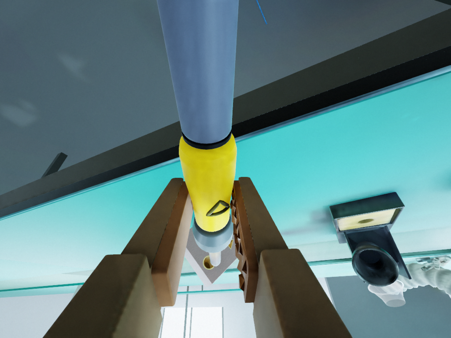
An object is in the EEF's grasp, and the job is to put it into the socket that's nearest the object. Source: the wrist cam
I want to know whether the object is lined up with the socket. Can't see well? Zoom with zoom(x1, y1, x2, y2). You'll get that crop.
zoom(150, 210, 250, 310)
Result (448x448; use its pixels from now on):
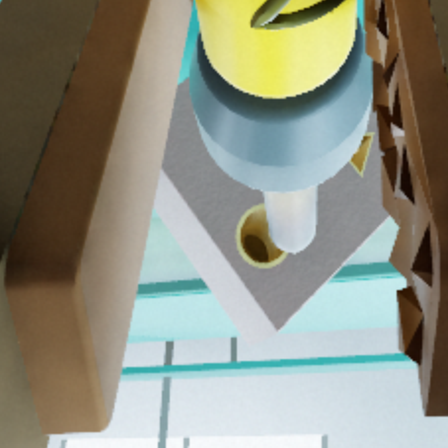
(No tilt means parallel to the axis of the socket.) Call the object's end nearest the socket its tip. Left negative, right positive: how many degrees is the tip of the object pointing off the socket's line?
10°
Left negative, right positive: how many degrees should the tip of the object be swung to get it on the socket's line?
-10°
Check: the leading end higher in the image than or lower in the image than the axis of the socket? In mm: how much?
lower, 7.4 mm
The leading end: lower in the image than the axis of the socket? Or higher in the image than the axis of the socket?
lower
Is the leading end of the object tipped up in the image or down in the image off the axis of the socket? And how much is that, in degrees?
down, 4 degrees
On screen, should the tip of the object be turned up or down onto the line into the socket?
up
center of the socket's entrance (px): (264, 235)
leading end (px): (294, 249)
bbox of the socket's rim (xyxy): [240, 208, 288, 263]
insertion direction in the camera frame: [-0.20, 0.58, 0.79]
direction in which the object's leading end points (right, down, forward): [-0.03, 0.66, 0.75]
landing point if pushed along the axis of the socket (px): (269, 273)
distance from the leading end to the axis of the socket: 7.5 mm
